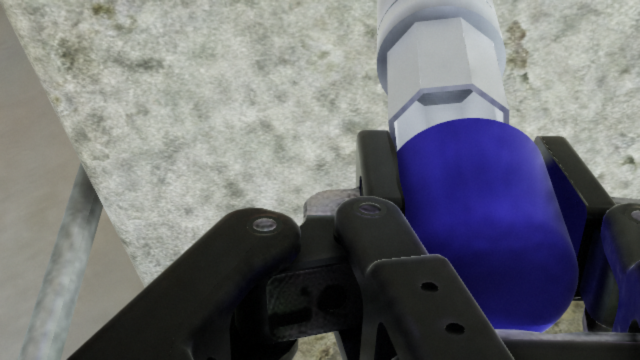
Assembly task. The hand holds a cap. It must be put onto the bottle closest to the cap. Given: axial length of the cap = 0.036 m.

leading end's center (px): (463, 183)
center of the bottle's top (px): (448, 135)
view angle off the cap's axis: 41°
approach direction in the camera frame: [0.06, -0.64, 0.77]
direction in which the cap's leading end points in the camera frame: [0.02, -0.64, 0.77]
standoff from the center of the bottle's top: 15 mm
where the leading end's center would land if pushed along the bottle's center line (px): (457, 142)
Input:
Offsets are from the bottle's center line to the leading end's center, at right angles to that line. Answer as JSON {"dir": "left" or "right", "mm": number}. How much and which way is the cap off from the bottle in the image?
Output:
{"dir": "right", "mm": 2}
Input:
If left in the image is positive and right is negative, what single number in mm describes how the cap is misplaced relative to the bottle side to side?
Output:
-2 mm
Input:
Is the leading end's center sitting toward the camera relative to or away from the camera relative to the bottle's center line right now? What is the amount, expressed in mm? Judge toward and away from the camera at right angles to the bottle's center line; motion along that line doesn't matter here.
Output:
away, 2 mm
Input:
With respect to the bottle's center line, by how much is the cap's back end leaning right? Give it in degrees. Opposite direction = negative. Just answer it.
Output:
+2
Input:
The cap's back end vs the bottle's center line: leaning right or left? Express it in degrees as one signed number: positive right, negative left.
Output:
+2
